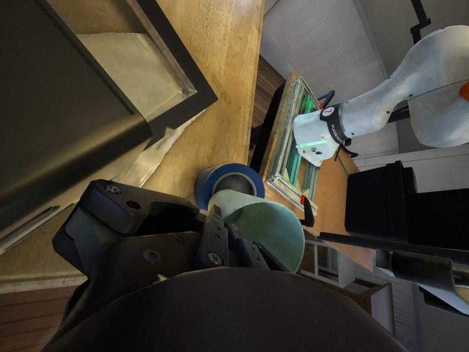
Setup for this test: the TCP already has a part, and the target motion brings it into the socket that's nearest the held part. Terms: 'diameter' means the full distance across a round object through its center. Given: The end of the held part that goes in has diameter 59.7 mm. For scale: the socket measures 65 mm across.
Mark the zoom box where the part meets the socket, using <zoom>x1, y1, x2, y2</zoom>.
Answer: <zoom>180, 150, 300, 270</zoom>
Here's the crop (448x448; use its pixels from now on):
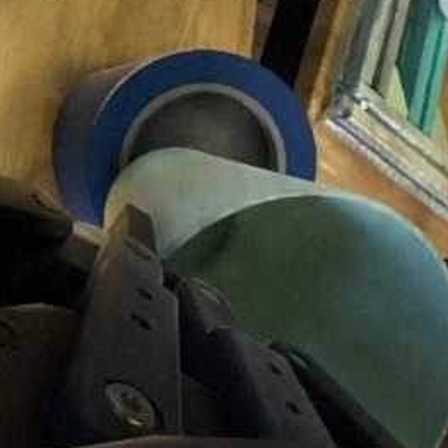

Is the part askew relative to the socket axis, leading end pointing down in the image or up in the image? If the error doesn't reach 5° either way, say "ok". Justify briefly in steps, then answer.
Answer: Leading end at (171, 212)
50 mm back along its center line: (202, 255)
If it were straight, that would be at (182, 252)
The difference has a component of 4.6 px down in the image
At about 2.85 px/mm, that's 4.6 / 2.85 = 1.6 mm
Its back end leans asin(1.6 / 50) = 2° that way, so its leading end points up in the image
Answer: ok

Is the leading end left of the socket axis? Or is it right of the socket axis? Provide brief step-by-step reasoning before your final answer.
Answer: Leading end at (171, 212), socket at (204, 166)
Gap along the axis ≈ 6.5 mm
Pushed straight in, it lands at (170, 208)
Its miss has a component of 34.1 px left
Scale that way ≈ 2.33 px/mm
Offset = 34.1 / 2.33 = 14.6 mm
Answer: Left

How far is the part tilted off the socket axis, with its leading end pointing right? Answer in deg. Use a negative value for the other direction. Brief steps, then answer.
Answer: Leading end at (171, 212)
50 mm back along its center line: (202, 255)
If it were straight, that would be at (182, 252)
The difference has a component of 20.4 px right
At about 2.92 px/mm, that's 20.4 / 2.92 = 7.0 mm
Its back end leans asin(7.0 / 50) = 8° that way, so its leading end points left
Answer: -8

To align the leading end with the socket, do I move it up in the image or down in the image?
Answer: Up

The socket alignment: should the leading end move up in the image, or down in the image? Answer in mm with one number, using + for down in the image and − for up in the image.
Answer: -17.6

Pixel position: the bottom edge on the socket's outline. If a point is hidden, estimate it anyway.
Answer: (204, 240)

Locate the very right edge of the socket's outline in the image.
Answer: (278, 164)

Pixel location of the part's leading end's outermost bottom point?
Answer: (171, 276)

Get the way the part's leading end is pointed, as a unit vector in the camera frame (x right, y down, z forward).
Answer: [-0.26, -0.12, 0.96]
